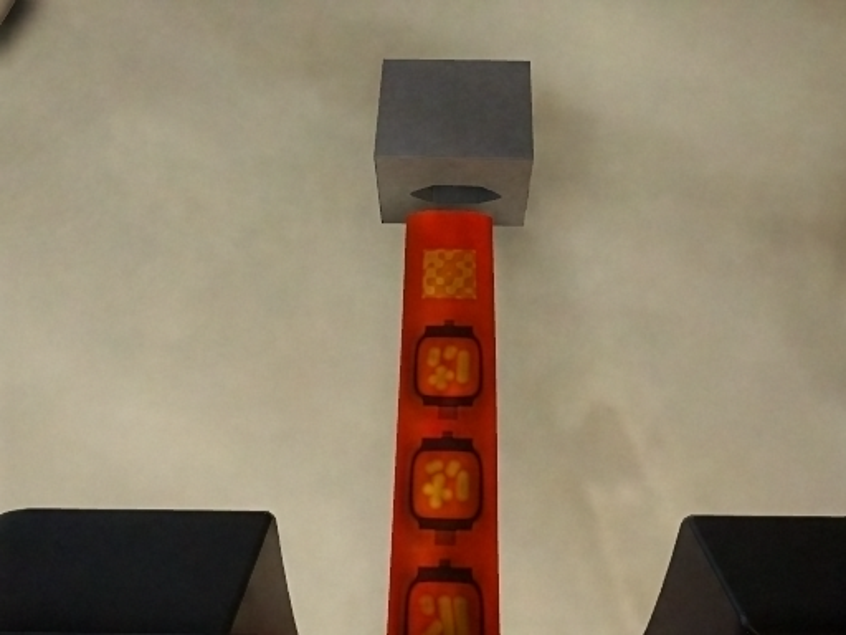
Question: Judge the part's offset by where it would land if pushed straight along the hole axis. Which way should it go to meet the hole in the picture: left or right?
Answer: Right
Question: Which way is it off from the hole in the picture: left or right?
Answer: Left
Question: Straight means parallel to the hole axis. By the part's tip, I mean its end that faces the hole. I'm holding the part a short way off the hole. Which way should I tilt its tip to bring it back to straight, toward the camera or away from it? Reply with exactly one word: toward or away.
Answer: away
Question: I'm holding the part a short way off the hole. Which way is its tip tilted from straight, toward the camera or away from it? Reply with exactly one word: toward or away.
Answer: toward
